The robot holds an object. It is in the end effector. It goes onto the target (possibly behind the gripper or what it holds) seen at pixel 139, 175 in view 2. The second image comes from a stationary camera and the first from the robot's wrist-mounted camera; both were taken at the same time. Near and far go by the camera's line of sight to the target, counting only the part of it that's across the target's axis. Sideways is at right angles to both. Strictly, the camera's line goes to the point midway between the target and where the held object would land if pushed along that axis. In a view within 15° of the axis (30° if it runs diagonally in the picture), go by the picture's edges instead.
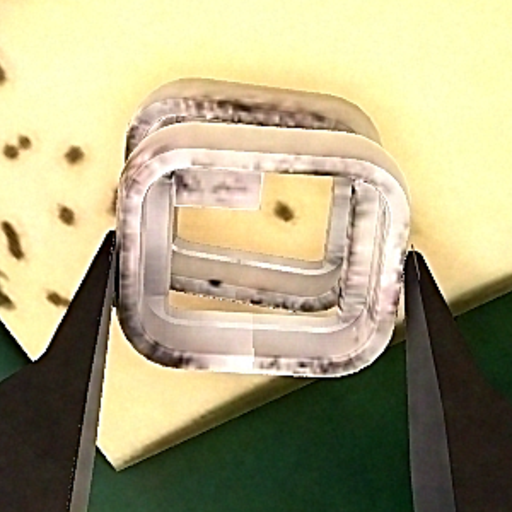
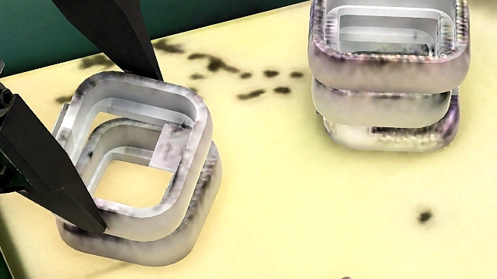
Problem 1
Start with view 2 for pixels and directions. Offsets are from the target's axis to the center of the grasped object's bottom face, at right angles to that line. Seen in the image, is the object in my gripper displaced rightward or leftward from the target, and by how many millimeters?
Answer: Leftward, 3 mm
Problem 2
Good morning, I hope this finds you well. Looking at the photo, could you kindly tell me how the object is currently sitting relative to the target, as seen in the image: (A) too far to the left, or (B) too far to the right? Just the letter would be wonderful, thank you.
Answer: A
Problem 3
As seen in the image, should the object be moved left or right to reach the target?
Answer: Right
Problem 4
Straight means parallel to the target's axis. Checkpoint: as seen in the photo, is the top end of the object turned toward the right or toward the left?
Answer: left
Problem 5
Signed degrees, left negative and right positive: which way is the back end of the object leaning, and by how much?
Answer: -1.7°
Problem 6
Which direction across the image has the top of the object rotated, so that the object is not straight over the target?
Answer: Left
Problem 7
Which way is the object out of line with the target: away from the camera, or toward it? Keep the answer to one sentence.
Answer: It is out of line toward the camera.
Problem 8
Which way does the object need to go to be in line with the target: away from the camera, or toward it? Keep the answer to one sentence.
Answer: It needs to go away from the camera.
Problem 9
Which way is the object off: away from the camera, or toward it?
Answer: toward
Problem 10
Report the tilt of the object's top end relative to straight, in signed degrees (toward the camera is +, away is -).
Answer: +12.8°
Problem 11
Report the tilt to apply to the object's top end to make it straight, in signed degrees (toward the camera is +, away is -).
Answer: -12.8°
